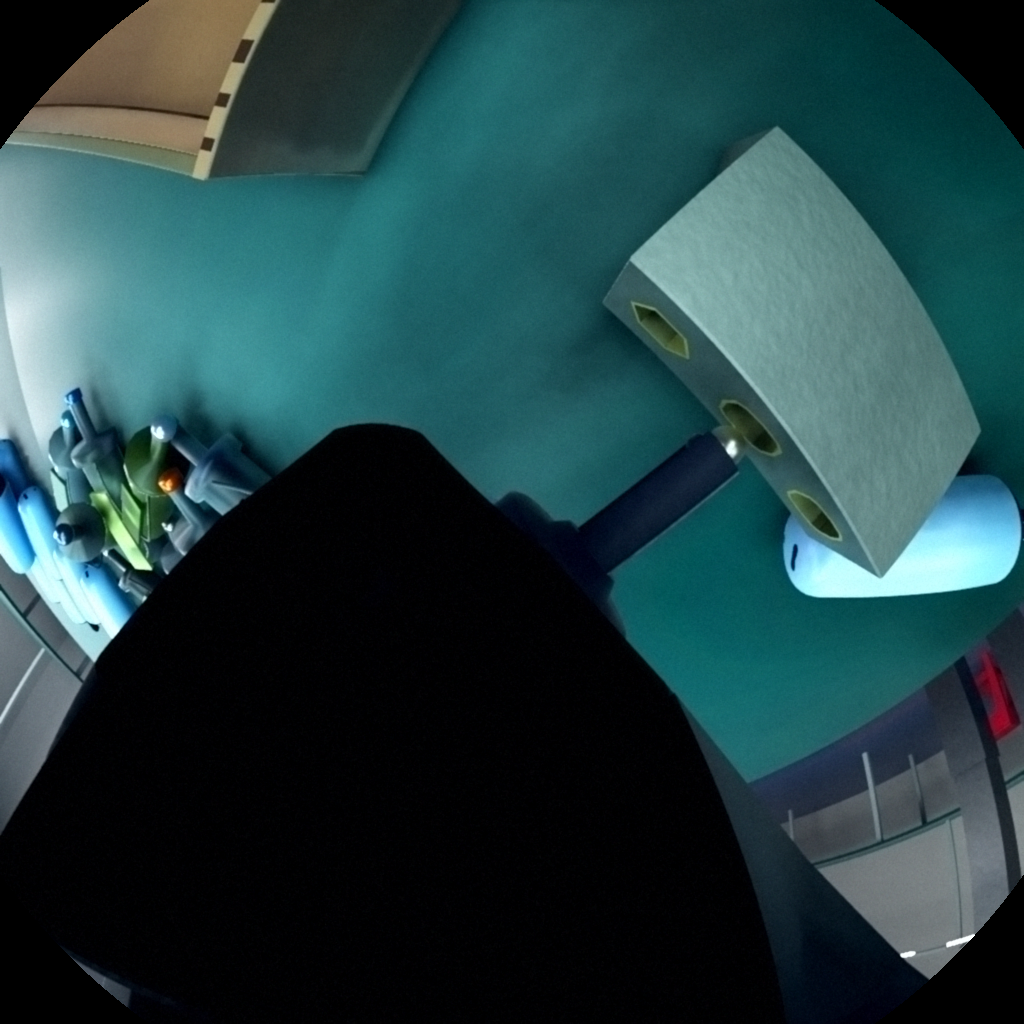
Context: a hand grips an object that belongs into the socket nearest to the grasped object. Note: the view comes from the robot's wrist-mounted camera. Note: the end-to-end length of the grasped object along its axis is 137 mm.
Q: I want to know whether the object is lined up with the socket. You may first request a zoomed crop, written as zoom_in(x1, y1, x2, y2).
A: zoom_in(600, 350, 830, 580)
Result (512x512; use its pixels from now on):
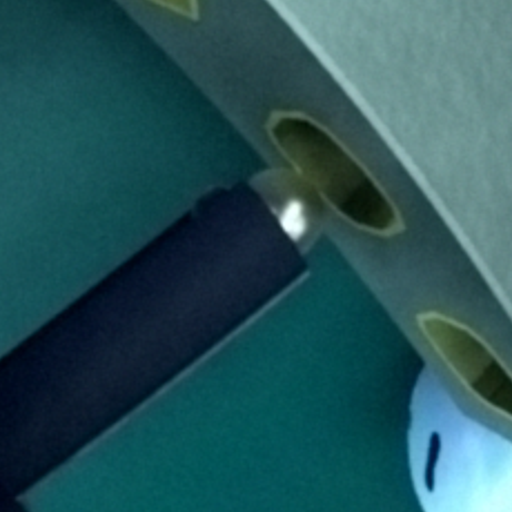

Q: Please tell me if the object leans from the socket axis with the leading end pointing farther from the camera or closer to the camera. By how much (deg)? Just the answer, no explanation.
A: Farther, 3.5°

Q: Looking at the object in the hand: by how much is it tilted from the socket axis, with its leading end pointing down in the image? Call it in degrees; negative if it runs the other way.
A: +7.5
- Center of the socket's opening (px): [332, 174]
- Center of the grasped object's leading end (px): [313, 186]
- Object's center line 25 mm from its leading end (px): [80, 373]
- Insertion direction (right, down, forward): [0.67, -0.71, -0.22]
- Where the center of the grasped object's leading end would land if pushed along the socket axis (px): [328, 169]
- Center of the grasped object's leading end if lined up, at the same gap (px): [317, 191]
